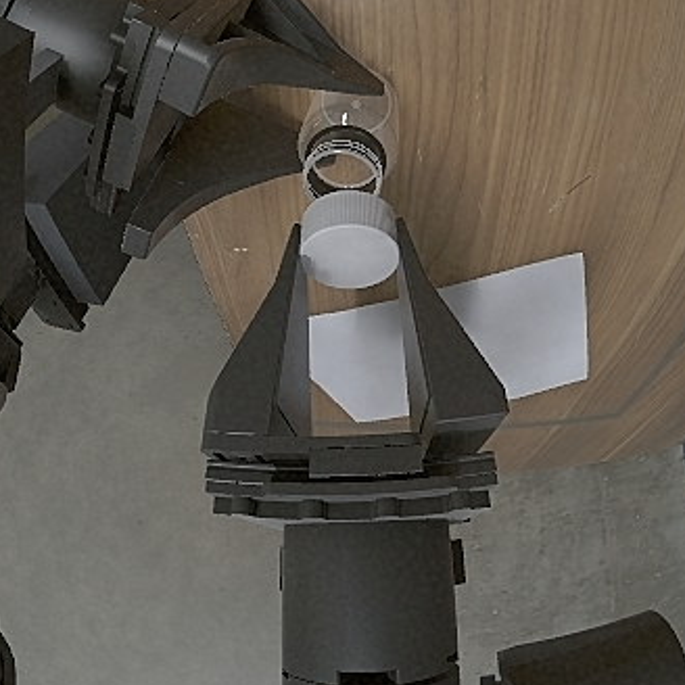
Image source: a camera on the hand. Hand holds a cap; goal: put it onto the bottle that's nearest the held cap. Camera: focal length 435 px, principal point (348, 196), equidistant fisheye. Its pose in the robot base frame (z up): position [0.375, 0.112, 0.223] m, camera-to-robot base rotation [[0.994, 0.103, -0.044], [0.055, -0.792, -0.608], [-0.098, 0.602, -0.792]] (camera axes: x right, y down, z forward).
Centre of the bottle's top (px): (341, 183)
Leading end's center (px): (347, 223)
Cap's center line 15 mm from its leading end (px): (347, 253)
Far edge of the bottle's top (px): (336, 214)
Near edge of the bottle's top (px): (346, 150)
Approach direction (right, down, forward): [0.10, -0.60, 0.79]
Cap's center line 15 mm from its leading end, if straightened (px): (343, 250)
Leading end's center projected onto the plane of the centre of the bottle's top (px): (351, 196)
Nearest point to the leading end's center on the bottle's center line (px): (335, 210)
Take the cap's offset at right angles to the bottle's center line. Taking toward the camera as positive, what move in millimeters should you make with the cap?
6 mm
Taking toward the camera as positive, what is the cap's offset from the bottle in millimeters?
-6 mm
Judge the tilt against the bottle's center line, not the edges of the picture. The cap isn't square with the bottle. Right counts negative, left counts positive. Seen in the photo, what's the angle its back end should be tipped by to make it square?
7°
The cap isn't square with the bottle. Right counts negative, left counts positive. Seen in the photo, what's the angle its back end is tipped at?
-7°
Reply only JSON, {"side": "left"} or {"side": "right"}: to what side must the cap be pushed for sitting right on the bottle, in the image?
{"side": "left"}
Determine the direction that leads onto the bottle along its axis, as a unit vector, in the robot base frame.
[0.00, 0.00, -1.00]
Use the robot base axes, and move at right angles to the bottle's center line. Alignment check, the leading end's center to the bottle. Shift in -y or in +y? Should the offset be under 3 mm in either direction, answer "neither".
+y
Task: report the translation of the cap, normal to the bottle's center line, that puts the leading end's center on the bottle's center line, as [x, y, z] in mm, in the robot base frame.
[-4.6, 6.1, 0.0]
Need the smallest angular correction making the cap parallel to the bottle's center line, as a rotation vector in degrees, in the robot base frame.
[-5, -6, 0]
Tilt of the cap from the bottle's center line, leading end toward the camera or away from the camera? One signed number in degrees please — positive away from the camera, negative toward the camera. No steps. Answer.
-5
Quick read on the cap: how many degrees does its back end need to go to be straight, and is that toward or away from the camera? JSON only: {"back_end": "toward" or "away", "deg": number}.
{"back_end": "toward", "deg": 5}
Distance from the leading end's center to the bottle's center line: 8 mm
